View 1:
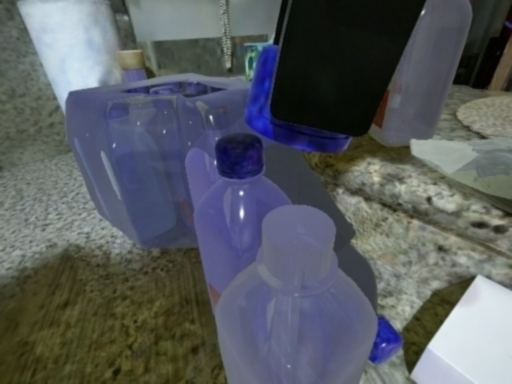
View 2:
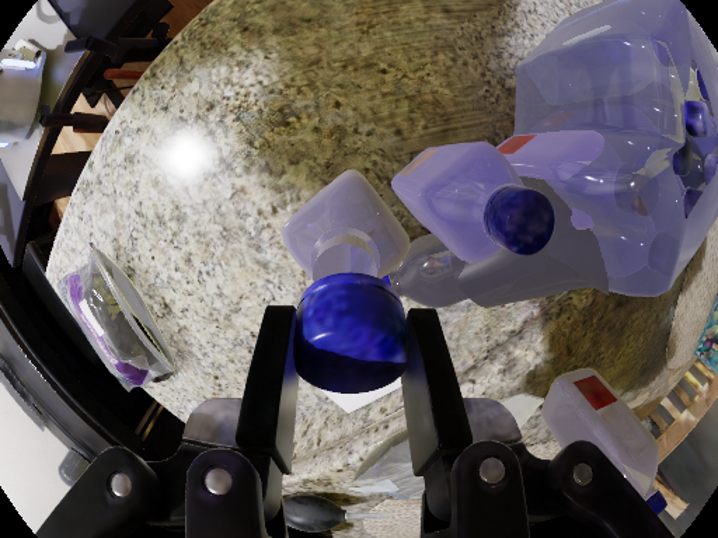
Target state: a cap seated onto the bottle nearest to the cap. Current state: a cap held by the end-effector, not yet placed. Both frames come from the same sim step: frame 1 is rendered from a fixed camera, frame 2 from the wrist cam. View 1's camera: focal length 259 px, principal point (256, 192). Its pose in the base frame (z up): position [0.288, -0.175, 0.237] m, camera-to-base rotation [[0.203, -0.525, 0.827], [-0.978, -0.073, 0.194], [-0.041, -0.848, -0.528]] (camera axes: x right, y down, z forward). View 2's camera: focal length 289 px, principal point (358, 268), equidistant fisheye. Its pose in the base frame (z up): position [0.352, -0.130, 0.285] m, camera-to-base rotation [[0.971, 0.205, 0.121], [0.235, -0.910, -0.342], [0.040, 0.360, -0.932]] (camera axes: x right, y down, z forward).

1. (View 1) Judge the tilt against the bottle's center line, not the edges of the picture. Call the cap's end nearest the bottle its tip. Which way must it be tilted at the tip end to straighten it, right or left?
right
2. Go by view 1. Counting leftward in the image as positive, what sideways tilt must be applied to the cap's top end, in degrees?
15°
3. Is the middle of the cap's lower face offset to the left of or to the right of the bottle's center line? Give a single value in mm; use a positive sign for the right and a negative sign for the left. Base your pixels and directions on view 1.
-2.1
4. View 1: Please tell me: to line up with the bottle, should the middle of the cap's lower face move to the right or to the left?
Right
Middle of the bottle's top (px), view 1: (298, 225)
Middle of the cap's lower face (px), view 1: (295, 129)
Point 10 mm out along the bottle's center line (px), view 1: (299, 201)
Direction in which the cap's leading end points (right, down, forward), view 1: [-0.22, 0.83, 0.52]
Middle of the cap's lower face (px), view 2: (350, 314)
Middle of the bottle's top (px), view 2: (345, 275)
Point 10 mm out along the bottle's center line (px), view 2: (344, 285)
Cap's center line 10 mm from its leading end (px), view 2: (350, 341)
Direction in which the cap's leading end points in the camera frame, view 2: [-0.03, -0.59, 0.81]
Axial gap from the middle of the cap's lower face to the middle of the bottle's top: 34.5 mm
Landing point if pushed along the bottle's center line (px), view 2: (349, 270)
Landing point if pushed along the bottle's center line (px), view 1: (292, 222)
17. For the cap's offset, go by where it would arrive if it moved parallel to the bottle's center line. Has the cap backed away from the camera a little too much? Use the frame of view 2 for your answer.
No
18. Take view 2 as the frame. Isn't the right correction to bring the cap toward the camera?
No
